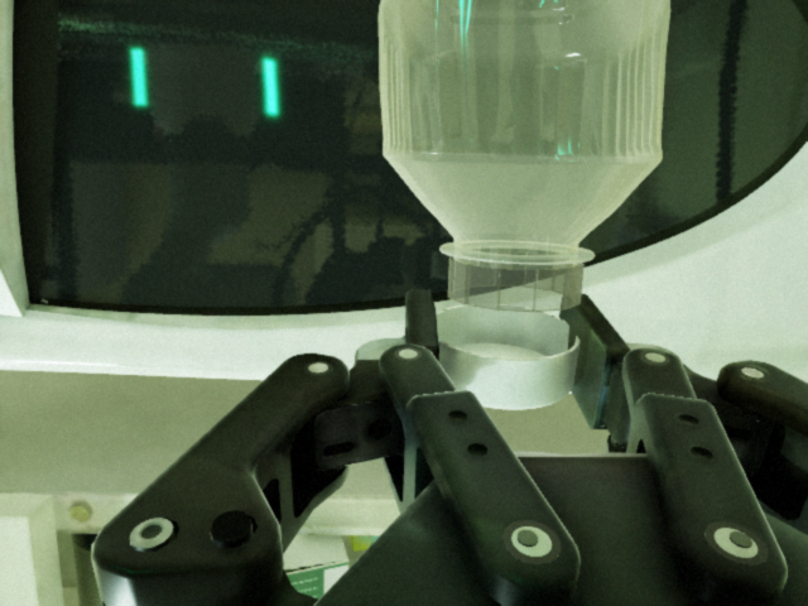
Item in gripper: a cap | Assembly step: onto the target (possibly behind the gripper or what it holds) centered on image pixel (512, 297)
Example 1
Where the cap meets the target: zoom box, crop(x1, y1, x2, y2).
crop(380, 200, 640, 460)
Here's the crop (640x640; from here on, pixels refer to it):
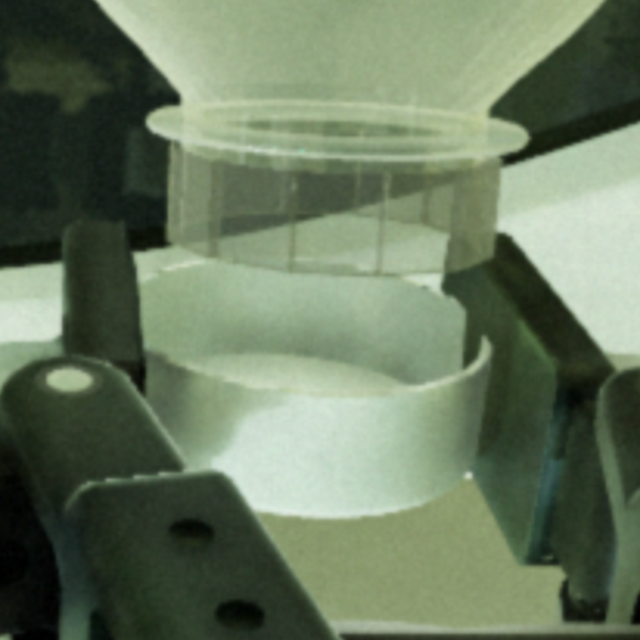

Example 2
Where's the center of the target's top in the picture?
(326, 240)

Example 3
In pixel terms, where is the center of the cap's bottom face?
(301, 317)

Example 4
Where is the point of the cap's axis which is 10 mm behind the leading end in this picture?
(293, 401)

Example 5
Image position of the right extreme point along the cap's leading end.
(493, 336)

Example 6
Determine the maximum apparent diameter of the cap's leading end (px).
378 px

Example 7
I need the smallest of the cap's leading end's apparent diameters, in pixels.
135 px

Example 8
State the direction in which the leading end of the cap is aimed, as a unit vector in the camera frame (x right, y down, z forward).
[0.04, -0.94, -0.33]

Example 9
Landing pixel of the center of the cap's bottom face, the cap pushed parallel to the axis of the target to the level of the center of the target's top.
(306, 240)

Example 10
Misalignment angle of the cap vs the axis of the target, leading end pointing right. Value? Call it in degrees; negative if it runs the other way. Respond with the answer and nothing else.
2

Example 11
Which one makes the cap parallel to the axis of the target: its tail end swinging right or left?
Right

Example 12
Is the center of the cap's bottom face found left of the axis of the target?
Yes

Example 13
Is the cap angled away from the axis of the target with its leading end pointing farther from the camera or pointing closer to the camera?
Closer

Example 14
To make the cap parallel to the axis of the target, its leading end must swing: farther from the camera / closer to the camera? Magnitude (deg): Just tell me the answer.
Farther, 7°
